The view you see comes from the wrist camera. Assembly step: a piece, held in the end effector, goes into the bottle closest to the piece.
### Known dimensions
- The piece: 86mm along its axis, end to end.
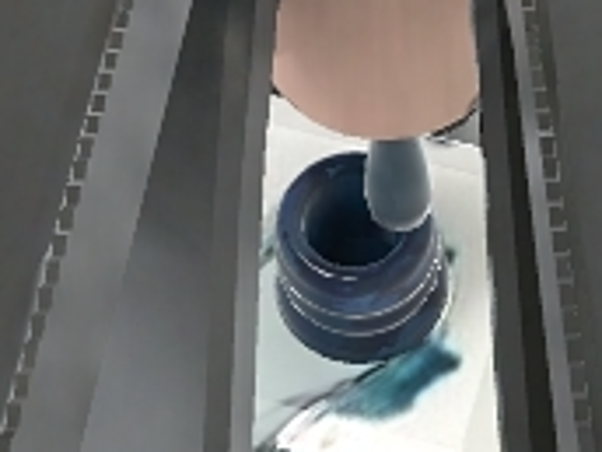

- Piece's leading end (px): (400, 210)
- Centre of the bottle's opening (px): (353, 216)
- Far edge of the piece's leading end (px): (397, 182)
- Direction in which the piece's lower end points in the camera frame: [-0.01, 0.44, 0.90]
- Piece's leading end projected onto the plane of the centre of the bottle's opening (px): (402, 233)
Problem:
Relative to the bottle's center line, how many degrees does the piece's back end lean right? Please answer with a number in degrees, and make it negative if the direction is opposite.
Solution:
0
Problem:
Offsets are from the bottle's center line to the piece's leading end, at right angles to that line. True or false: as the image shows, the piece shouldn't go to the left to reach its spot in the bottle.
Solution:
False
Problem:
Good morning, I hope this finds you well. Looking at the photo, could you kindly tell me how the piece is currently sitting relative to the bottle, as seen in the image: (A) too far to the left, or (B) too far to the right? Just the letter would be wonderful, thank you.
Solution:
B
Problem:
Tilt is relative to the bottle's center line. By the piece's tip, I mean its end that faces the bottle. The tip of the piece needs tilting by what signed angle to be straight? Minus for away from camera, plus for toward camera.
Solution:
-2°
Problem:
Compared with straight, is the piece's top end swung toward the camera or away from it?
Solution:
The top end is swung away from the camera.
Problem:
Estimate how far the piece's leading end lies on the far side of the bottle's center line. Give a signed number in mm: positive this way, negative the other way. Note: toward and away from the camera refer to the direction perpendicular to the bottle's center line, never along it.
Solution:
-1.8
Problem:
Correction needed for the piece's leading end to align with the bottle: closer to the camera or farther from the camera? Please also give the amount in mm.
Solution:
1.8 mm farther
